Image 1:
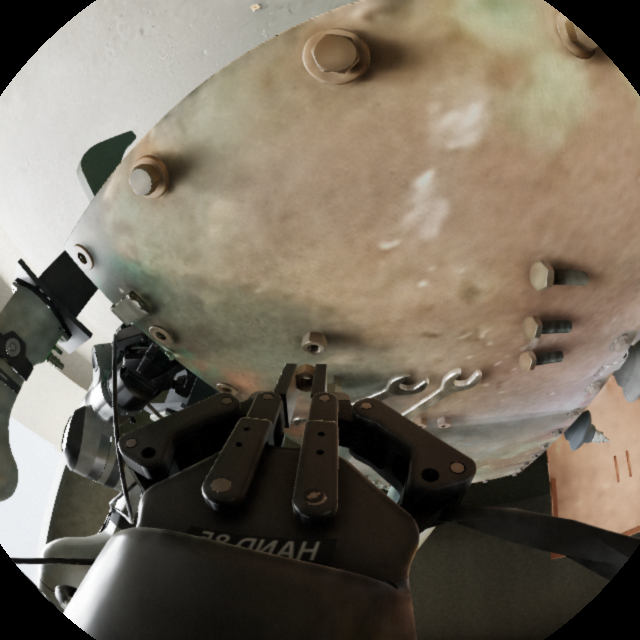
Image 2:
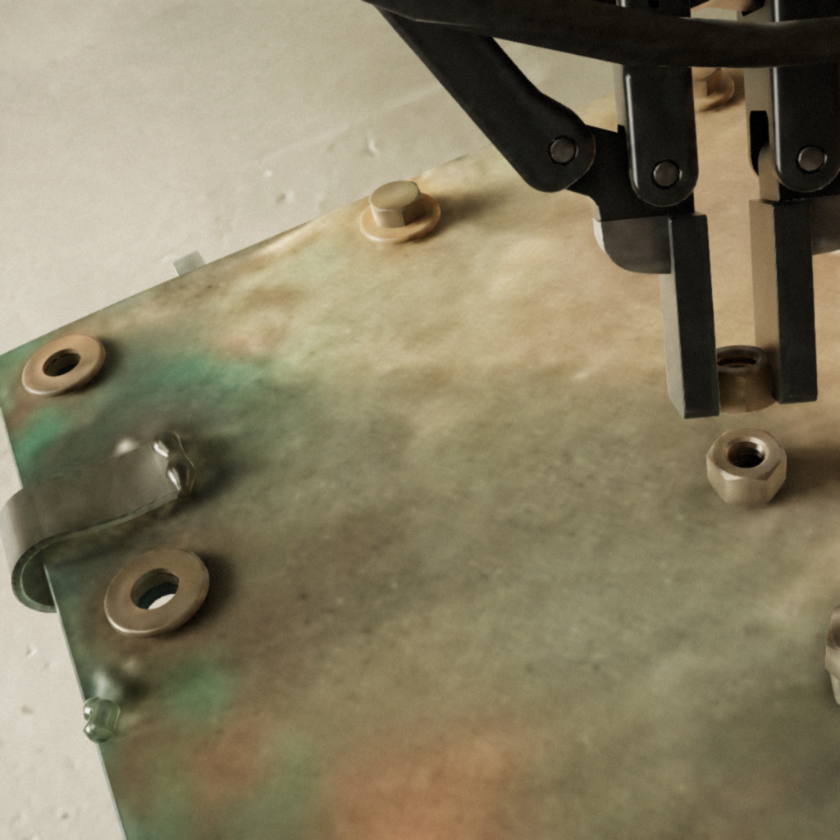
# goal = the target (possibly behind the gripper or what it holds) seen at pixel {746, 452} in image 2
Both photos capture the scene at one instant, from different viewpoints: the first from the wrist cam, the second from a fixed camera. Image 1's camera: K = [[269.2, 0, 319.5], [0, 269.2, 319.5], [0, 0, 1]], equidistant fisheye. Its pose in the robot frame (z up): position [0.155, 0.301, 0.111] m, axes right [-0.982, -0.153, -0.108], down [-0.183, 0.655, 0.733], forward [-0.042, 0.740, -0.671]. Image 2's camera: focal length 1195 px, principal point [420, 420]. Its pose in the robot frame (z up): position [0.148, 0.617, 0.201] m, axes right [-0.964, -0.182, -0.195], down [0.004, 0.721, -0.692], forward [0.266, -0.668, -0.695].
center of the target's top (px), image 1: [313, 348]
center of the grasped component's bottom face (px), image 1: [307, 373]
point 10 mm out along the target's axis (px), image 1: [311, 361]
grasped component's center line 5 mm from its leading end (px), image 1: [306, 378]
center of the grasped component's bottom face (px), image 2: [737, 399]
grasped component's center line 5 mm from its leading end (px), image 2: [737, 376]
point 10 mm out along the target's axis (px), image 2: [746, 419]
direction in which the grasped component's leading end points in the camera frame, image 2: [0.13, 0.90, 0.41]
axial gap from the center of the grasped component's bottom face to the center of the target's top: 17.9 mm
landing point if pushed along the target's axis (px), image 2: [738, 459]
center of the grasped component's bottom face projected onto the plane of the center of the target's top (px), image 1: [310, 350]
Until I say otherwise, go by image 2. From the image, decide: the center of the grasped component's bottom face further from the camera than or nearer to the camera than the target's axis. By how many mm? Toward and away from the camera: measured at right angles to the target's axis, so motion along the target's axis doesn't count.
nearer, 2.0 mm
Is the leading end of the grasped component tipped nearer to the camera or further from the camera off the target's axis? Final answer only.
nearer
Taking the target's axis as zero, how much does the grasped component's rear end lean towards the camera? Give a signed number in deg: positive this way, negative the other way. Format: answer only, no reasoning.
-21
